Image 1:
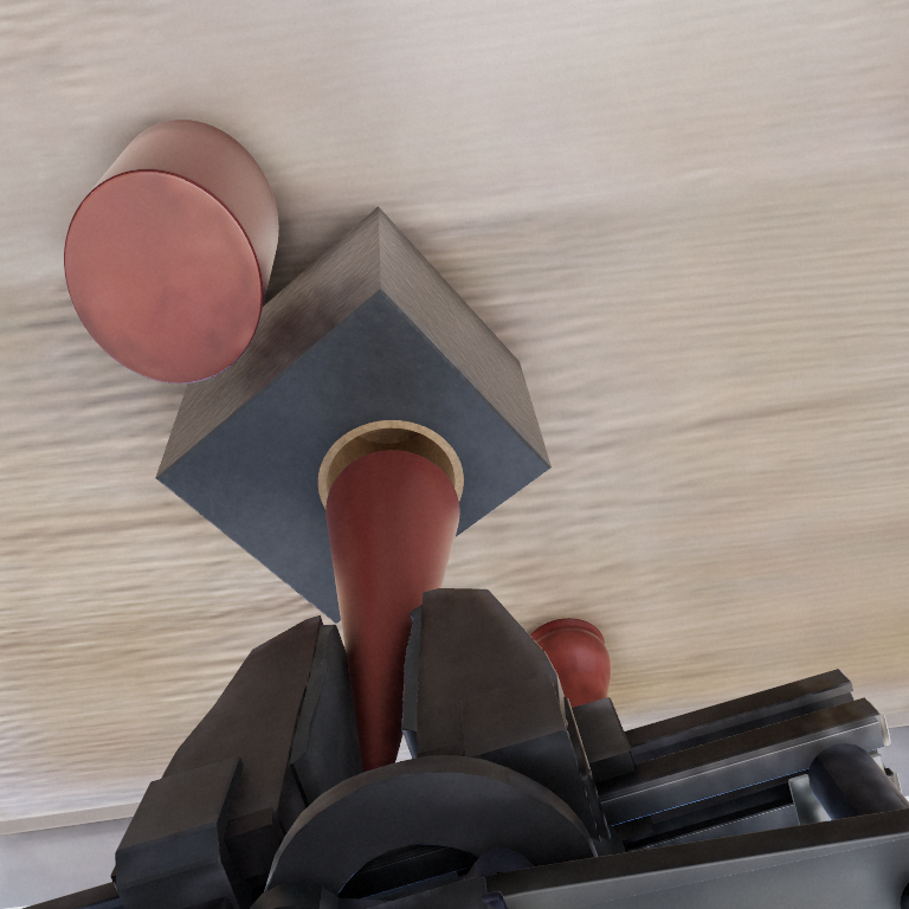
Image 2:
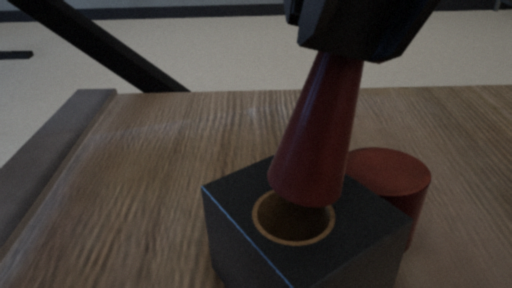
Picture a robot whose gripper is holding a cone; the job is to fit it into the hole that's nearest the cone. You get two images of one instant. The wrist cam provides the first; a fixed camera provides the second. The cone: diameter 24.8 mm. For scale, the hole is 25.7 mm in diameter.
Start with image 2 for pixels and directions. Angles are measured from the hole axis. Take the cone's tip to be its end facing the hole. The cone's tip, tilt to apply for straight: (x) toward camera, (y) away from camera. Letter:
y

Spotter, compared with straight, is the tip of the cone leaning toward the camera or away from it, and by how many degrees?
Toward the camera, 3°

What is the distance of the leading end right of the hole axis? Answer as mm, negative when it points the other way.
3

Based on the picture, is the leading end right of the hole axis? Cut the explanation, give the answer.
Yes

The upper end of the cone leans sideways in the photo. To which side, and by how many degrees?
Right, 10°
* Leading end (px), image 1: (392, 511)
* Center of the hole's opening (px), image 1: (391, 483)
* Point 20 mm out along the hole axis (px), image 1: (393, 542)
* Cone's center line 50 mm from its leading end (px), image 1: (384, 657)
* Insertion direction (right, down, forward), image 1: [-0.08, -0.51, 0.85]
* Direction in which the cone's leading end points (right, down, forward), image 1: [-0.03, -0.35, 0.94]
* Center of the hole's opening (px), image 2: (293, 213)
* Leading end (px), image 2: (303, 182)
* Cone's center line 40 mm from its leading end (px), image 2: (337, 67)
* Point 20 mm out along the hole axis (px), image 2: (295, 168)
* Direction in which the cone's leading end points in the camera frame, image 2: [-0.16, 0.83, 0.53]
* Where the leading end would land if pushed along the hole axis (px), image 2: (302, 214)
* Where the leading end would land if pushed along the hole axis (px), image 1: (391, 470)
